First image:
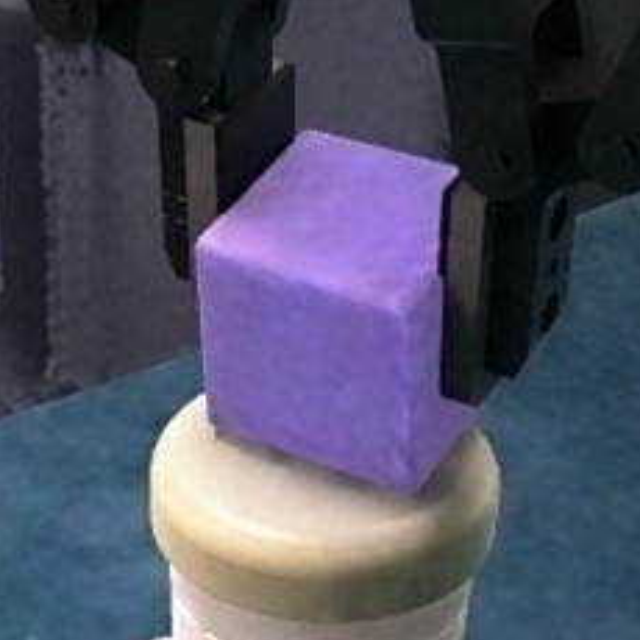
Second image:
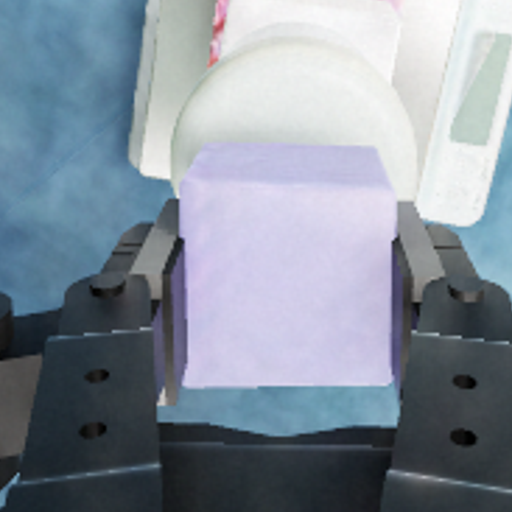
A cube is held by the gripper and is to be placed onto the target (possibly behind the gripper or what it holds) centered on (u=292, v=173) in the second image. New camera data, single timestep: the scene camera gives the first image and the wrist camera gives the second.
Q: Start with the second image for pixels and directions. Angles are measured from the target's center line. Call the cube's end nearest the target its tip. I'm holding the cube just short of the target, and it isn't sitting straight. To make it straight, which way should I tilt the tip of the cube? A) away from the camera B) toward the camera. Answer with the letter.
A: B
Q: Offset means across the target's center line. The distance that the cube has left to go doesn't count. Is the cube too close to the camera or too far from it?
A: Too far
